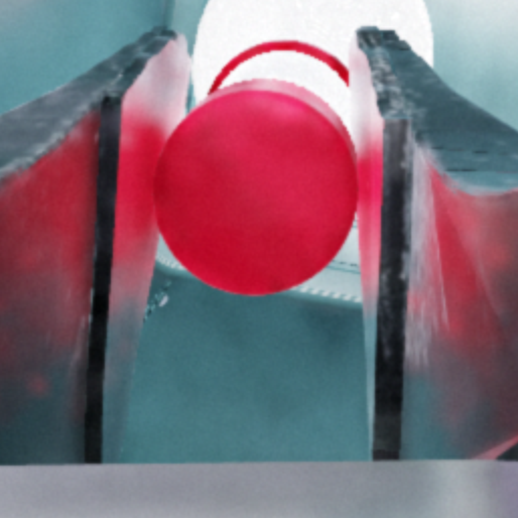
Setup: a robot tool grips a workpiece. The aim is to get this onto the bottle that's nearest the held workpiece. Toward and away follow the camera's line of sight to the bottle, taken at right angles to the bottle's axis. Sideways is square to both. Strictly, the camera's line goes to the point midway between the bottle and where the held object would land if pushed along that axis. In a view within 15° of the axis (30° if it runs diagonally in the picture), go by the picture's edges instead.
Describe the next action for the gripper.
Tilt the workpiece's back end 7° further from the camera, pivoting on its leading end. Shift the workpiece 2.7 mm nearer to the camera. Then slide it straight on.
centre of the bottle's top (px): [274, 144]
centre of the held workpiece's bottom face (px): [263, 173]
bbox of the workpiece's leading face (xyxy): [167, 77, 358, 268]
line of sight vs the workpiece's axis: 15°
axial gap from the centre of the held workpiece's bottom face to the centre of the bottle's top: 7.7 mm
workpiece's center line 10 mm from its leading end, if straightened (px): [253, 195]
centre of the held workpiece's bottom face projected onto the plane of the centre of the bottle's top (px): [269, 157]
